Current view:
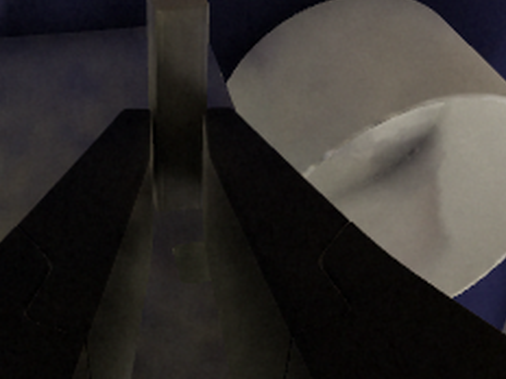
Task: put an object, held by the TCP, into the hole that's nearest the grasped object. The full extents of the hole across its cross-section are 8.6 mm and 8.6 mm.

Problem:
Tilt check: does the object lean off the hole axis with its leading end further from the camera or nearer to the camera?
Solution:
Nearer
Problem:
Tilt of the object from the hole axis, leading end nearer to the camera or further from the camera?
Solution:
Nearer
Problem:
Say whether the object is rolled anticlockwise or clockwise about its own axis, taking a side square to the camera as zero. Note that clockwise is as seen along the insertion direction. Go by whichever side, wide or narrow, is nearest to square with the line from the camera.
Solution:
Anticlockwise
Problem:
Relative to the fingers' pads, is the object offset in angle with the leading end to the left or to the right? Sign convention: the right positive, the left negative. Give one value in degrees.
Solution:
0
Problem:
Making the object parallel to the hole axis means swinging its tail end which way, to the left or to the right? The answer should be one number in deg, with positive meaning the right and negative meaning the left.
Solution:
0
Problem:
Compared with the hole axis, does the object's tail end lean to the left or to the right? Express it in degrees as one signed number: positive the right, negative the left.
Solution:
0
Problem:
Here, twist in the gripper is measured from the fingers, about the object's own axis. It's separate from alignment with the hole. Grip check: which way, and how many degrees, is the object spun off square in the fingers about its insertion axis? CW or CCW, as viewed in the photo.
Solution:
CCW 9°
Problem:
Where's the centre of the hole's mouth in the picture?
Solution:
(204, 260)
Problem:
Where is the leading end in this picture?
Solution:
(177, 196)
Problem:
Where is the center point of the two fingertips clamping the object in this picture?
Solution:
(183, 126)
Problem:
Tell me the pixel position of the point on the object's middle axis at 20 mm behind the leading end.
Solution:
(177, 80)
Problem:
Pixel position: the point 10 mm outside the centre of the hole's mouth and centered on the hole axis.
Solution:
(206, 215)
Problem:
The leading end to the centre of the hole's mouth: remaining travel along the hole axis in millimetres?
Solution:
13.8 mm
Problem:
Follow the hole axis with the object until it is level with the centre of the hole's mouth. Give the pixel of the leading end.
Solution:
(176, 260)
